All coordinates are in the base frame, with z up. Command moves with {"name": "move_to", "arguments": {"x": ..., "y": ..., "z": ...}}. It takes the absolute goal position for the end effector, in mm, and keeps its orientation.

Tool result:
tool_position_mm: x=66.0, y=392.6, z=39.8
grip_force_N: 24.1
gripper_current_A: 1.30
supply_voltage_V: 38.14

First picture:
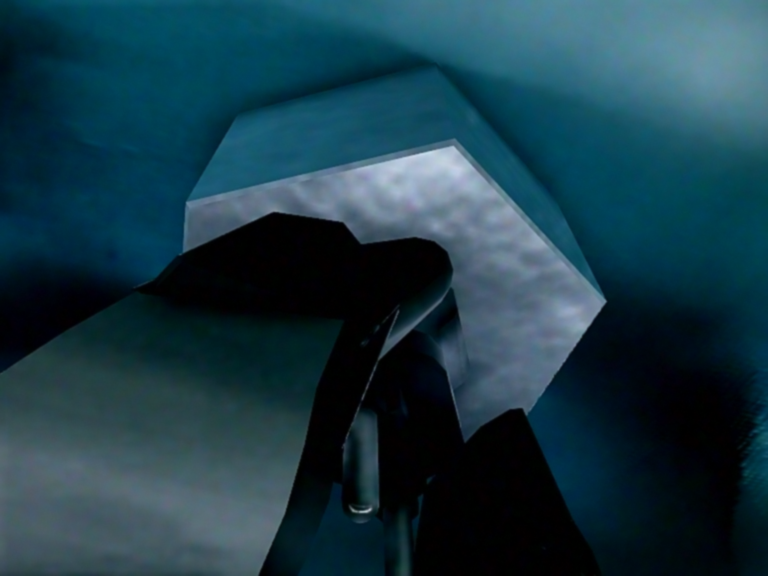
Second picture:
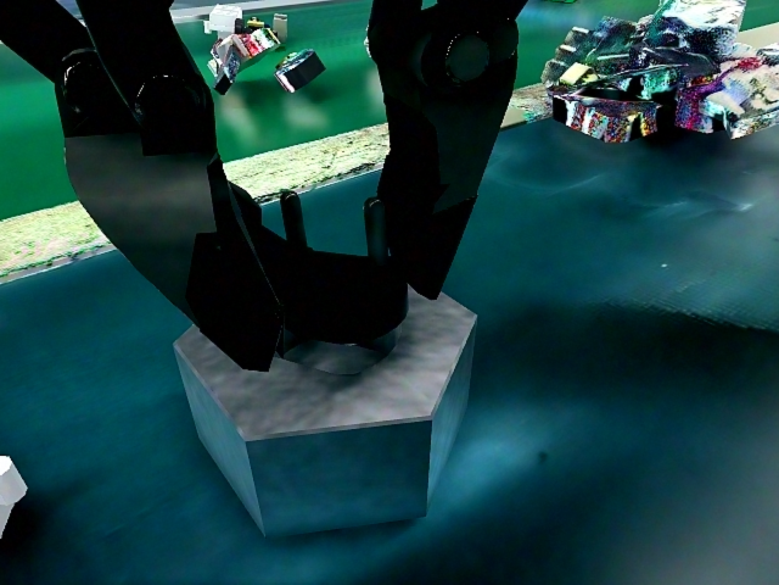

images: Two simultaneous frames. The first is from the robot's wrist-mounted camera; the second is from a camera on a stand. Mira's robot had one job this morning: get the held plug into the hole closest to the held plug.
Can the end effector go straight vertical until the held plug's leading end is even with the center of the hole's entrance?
{"name": "move_to", "arguments": {"x": 66.0, "y": 392.6, "z": 33.5}}
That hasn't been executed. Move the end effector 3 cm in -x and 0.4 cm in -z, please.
{"name": "move_to", "arguments": {"x": 36.0, "y": 392.6, "z": 35.8}}
